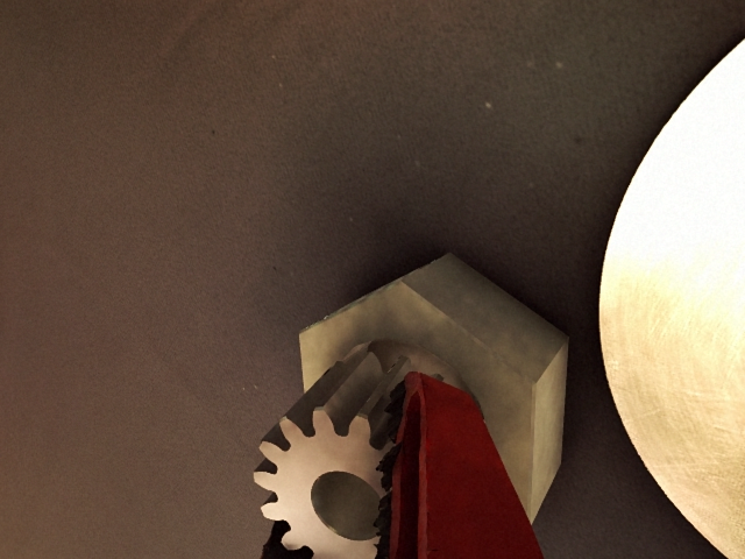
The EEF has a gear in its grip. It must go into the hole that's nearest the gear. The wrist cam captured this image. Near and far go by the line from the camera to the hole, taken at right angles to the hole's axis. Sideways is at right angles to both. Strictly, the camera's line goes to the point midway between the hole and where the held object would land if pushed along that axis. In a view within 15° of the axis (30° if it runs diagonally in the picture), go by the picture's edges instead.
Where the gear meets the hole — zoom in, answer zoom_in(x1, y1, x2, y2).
zoom_in(280, 240, 550, 510)
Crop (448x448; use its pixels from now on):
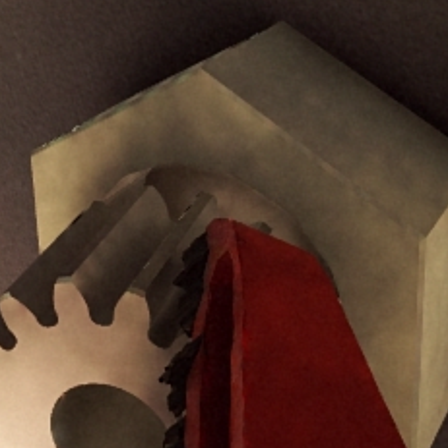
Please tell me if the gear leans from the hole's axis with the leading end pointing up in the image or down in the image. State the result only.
Up
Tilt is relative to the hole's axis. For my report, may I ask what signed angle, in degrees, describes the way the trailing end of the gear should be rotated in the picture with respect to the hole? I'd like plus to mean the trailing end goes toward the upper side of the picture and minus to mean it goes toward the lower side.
+9°
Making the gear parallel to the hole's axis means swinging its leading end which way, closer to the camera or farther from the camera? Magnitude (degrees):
7 deg closer
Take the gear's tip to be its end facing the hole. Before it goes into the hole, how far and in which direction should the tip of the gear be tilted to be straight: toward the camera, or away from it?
7° toward the camera
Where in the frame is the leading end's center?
(183, 322)
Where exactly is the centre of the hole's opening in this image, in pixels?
(205, 303)
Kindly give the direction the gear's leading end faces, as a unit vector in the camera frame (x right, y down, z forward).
[0.36, -0.30, 0.88]
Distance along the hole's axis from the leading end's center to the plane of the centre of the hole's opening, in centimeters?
0.58 cm
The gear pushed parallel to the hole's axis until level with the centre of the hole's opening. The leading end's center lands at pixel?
(203, 302)
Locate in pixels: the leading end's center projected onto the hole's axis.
(185, 324)
